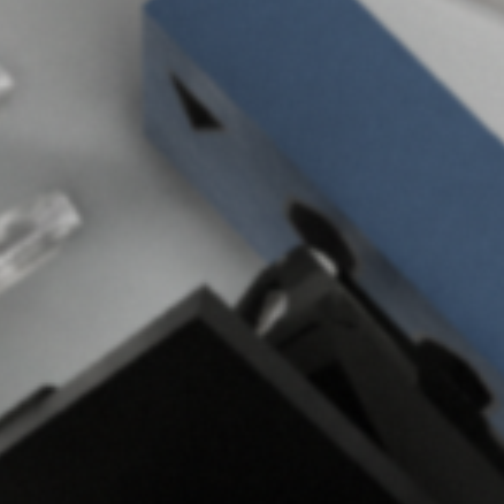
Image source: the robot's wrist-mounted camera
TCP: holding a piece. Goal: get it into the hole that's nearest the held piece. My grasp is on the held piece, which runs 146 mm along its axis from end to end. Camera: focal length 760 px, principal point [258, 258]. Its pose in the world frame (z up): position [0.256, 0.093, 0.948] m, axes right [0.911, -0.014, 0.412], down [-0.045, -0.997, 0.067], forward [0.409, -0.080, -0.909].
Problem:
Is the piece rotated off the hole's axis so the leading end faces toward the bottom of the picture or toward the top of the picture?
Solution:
Up
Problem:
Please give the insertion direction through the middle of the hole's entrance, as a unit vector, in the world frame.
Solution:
[0.79, 0.62, 0.00]
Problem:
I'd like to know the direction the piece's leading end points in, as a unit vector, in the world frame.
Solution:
[0.68, 0.69, -0.24]
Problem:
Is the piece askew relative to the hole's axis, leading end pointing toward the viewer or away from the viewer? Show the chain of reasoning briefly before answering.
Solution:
If it were straight, the piece would be seen about 71° from end-on
It's seen about 62° from end-on
Its tail end leans 71 - 62 = 9° toward the viewer, so its leading end points away from the viewer
Answer: Away
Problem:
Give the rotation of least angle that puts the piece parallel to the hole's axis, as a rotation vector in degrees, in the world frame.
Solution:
[8, -11, -7]
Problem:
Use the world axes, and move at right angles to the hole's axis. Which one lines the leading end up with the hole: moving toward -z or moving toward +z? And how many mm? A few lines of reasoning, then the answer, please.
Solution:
Move toward the bottom of the picture ≈ -3.1 mm, along [0.57, -0.73, 0.37]
Move away from the viewer ≈ -0.3 mm, along [0.23, -0.29, -0.93]
z: -3.1 × 0.37 + -0.3 × -0.93 = -0.9 mm
Answer: -z, 0.9 mm
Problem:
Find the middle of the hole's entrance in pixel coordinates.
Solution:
[322, 239]
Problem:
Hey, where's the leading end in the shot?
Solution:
[315, 263]
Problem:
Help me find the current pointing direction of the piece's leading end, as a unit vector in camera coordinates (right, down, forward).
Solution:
[0.51, -0.74, 0.44]
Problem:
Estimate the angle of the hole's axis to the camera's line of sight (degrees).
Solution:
70°
